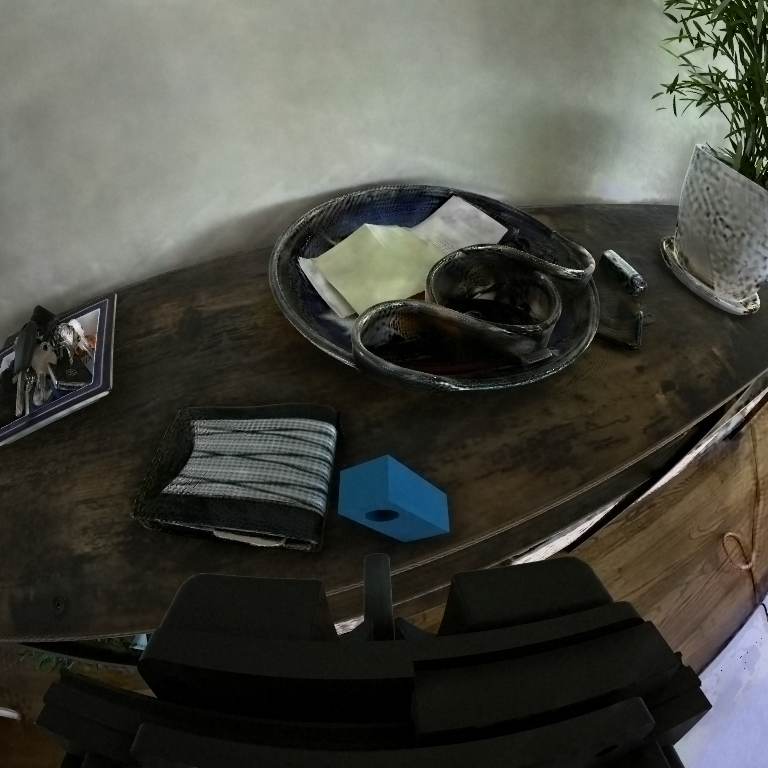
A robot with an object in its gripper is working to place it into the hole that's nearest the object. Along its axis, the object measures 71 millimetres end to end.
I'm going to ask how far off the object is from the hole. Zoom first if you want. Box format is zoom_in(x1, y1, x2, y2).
zoom_in(250, 470, 460, 680)
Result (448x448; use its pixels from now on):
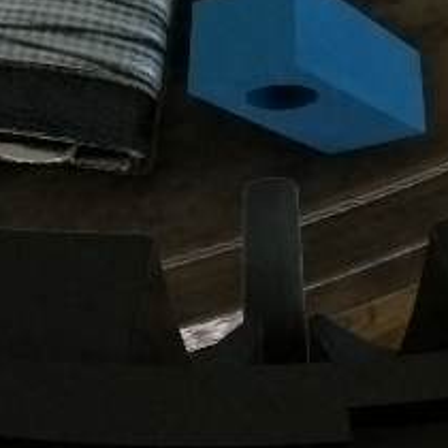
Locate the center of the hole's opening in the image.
(281, 97)
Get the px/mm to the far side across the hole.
1.7
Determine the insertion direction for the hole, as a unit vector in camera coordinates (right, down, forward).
[-0.01, -0.77, 0.64]
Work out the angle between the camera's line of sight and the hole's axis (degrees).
69
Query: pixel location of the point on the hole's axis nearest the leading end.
(281, 182)
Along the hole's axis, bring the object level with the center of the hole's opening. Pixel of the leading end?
(270, 98)
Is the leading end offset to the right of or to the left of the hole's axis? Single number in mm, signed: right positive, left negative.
-2
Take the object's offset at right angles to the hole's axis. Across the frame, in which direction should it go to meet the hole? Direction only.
right
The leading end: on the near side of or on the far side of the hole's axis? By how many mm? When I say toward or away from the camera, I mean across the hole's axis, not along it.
1 mm to the far side
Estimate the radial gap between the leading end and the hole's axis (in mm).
2
